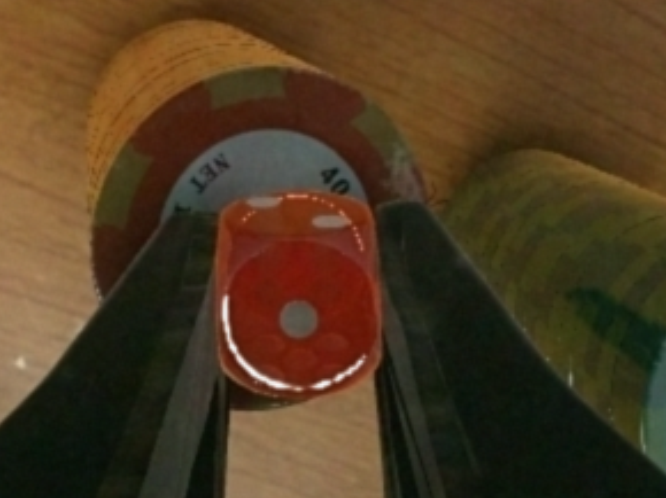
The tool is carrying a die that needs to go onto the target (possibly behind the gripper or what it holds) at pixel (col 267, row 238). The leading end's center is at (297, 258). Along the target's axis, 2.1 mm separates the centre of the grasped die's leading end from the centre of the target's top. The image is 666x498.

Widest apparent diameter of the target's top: 354 px
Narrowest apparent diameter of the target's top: 330 px
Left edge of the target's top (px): (89, 250)
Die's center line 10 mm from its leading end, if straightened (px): (320, 290)
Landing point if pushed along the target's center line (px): (293, 252)

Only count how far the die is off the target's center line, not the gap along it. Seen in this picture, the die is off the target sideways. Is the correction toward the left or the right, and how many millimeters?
Toward the left, 3.1 mm

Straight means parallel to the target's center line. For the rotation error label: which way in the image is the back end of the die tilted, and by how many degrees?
Left, 13°

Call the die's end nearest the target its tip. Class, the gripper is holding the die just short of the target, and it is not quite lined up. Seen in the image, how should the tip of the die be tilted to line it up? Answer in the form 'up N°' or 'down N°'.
down 2°

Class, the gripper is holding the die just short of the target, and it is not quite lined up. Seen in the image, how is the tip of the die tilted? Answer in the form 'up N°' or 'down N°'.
up 2°

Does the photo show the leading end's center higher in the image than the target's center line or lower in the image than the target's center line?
Lower

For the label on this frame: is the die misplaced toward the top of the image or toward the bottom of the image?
Bottom
